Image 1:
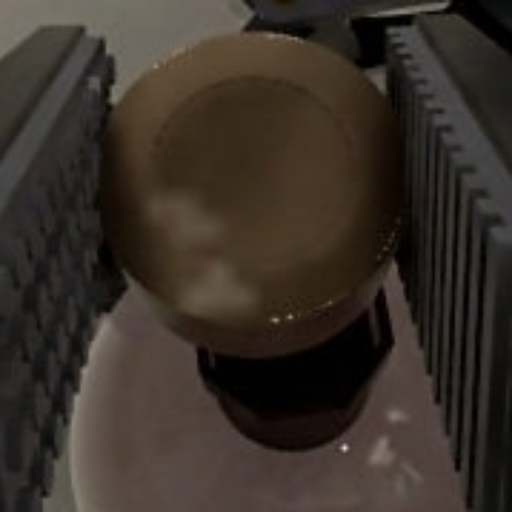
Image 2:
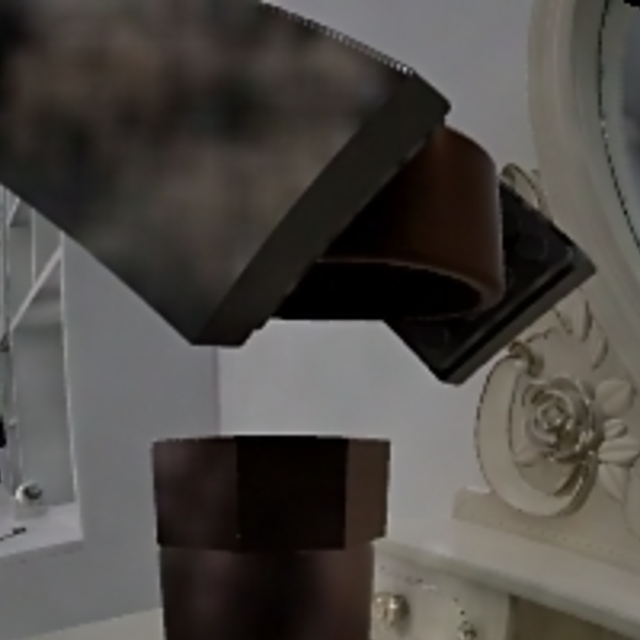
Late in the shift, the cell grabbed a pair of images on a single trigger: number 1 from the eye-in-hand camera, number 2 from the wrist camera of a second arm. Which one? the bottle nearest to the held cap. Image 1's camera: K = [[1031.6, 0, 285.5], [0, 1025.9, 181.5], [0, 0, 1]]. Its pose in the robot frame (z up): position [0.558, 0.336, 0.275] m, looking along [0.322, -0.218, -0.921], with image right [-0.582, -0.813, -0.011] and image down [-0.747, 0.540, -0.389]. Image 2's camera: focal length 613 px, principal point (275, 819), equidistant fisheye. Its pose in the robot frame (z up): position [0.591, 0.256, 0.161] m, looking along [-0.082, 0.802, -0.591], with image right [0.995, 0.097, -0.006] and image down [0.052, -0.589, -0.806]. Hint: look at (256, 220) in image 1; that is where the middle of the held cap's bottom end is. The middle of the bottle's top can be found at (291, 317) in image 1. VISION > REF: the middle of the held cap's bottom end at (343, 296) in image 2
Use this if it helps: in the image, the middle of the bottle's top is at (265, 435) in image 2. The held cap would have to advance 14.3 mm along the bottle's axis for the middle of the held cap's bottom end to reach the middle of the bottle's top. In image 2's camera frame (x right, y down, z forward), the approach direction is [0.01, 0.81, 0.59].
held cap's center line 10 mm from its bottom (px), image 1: (253, 186)
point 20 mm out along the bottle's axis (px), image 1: (290, 262)
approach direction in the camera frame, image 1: [0.01, 0.39, 0.92]
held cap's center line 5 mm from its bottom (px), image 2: (341, 250)
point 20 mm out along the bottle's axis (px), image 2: (263, 247)
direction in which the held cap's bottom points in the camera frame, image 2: [0.04, 0.81, 0.58]
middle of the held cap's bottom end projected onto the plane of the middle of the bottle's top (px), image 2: (341, 436)
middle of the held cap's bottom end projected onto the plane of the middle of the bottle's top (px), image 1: (261, 263)

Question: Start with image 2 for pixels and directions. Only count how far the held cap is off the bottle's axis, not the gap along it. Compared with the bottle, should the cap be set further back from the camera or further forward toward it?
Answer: Further back

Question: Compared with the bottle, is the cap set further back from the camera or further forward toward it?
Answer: Further forward

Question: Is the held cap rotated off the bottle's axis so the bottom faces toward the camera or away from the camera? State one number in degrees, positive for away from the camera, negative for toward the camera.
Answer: -1

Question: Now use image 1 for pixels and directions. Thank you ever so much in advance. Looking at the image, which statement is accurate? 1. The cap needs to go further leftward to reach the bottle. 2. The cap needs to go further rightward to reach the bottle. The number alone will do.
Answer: 2
